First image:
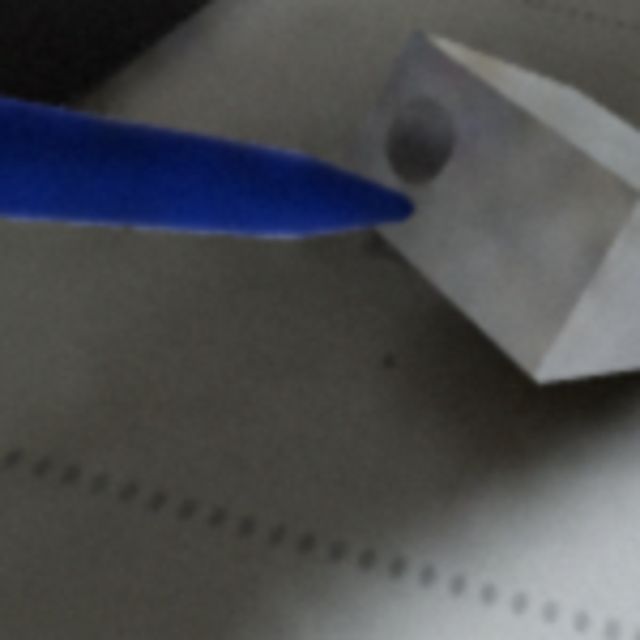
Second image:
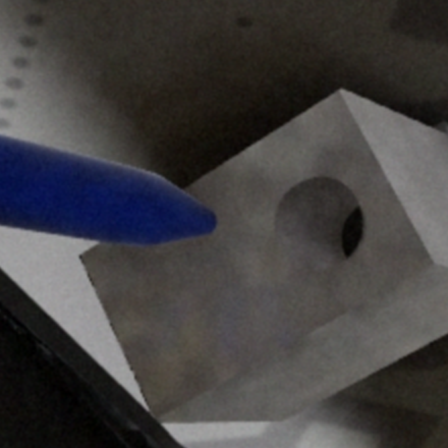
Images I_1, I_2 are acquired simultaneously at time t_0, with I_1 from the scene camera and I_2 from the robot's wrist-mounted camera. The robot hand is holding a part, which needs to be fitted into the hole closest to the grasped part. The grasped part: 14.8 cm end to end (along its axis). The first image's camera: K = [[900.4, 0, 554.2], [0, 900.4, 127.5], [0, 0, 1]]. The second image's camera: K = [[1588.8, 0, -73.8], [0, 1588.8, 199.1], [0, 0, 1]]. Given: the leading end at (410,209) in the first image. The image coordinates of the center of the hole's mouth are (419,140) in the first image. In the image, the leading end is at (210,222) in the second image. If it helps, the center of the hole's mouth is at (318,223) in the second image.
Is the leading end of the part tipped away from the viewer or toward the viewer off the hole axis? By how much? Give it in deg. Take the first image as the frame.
0 deg

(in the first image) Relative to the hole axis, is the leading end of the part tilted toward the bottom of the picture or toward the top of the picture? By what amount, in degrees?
0 deg

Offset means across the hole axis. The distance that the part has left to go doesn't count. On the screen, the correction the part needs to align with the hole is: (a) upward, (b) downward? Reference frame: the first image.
(a) upward

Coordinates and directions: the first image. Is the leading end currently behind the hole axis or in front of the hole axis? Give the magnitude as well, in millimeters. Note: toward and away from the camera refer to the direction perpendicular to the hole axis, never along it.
in front, 4.9 mm

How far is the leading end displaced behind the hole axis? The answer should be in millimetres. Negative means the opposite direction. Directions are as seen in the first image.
-4.9
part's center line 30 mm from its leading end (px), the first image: (55,163)
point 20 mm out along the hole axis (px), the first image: (240,100)
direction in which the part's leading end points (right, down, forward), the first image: [0.53, 0.16, 0.84]
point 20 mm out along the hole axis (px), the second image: (218,198)
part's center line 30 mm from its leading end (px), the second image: (28,186)
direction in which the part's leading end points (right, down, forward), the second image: [0.59, 0.10, 0.80]
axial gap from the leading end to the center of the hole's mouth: 5.1 mm
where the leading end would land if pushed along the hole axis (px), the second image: (235,228)
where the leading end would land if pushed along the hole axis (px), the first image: (448,213)

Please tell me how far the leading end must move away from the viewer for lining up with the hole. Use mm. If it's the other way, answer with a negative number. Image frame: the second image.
-7.5

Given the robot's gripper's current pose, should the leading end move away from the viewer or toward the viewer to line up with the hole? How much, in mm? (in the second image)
toward, 7.5 mm
